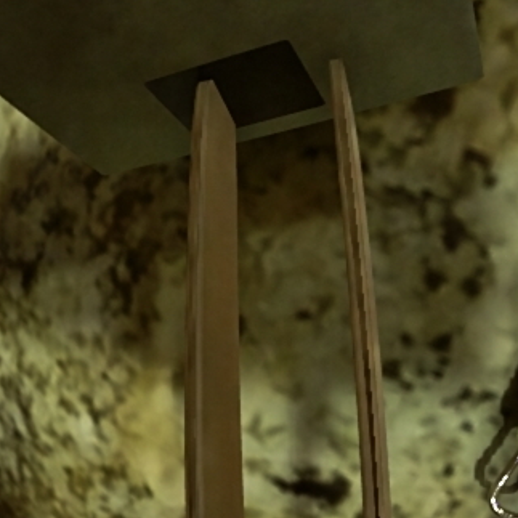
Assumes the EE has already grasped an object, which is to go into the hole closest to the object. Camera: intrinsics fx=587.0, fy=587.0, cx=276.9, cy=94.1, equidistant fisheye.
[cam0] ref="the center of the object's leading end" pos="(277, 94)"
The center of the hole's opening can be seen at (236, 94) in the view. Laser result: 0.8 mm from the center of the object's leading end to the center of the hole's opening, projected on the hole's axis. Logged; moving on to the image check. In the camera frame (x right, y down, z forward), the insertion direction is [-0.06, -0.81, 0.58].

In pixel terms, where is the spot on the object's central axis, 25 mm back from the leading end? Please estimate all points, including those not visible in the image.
(283, 227)
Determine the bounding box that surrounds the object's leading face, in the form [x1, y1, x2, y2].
[196, 54, 353, 129]
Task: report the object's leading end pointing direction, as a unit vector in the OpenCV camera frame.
[-0.03, -0.80, 0.59]
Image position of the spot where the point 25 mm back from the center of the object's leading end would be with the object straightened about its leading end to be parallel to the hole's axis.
(287, 228)
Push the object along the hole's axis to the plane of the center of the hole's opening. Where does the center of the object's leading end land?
(277, 90)
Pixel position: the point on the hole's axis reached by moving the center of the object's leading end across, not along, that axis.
(237, 98)
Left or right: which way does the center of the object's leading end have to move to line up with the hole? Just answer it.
Left
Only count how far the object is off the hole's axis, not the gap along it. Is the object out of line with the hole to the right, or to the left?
right
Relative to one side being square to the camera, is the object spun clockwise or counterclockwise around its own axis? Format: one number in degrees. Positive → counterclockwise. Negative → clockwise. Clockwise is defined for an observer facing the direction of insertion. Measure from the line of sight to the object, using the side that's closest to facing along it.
11
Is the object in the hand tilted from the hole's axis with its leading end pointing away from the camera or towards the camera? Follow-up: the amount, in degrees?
Away, 1°
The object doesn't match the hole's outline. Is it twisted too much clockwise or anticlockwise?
clockwise
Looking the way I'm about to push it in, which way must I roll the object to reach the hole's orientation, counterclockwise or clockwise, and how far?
Counterclockwise, 9°.
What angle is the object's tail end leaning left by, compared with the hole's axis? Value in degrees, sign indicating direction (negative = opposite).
1
